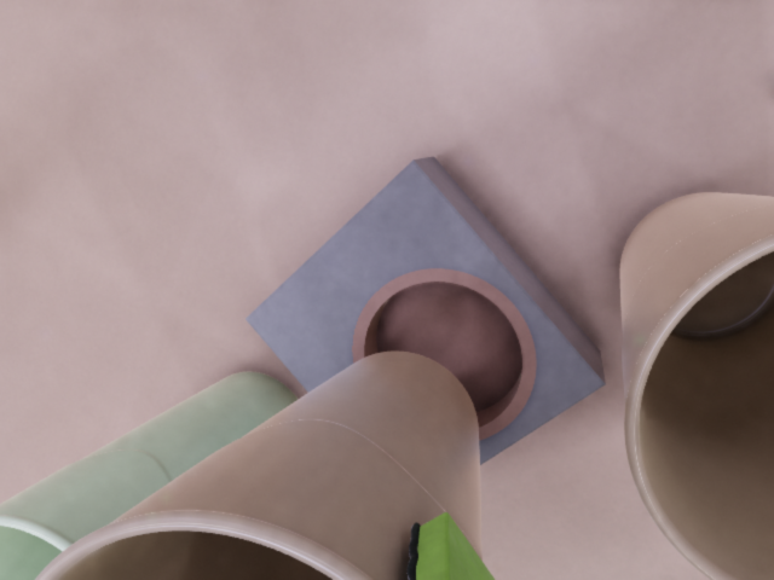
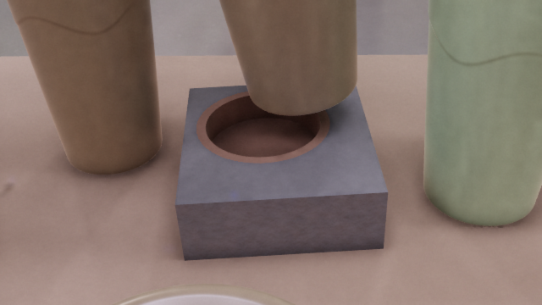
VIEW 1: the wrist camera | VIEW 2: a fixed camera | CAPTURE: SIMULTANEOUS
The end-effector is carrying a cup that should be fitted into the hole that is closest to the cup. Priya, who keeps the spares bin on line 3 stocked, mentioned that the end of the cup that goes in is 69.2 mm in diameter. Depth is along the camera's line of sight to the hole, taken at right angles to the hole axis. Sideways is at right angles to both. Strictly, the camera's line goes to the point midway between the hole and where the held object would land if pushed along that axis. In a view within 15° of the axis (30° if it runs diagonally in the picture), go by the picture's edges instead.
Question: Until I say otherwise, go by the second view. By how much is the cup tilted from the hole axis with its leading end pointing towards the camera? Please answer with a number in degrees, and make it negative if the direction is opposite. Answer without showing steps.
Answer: -2
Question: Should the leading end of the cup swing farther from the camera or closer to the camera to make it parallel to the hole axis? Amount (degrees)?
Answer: Closer, 2 degrees
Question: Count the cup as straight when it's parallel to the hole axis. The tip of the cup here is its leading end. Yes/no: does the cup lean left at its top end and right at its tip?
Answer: yes
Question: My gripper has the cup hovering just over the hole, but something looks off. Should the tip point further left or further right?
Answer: Further left.
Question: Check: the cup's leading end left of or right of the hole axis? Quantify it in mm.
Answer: Right, 25 mm
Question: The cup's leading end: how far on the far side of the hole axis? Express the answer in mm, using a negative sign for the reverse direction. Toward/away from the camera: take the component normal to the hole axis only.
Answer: 10
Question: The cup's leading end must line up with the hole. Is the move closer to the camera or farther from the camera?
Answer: Closer
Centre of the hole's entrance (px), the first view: (440,359)
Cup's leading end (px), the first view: (400,425)
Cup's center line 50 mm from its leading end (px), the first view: (372,477)
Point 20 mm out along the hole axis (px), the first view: (430,376)
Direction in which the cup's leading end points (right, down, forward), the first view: [0.21, -0.14, 0.97]
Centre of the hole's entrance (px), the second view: (263,123)
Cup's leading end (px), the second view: (303,85)
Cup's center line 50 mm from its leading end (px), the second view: (290,11)
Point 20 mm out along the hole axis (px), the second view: (261,95)
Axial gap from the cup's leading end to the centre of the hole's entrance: 20 mm
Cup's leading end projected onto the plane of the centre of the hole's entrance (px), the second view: (303,113)
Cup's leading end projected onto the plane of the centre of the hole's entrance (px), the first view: (411,406)
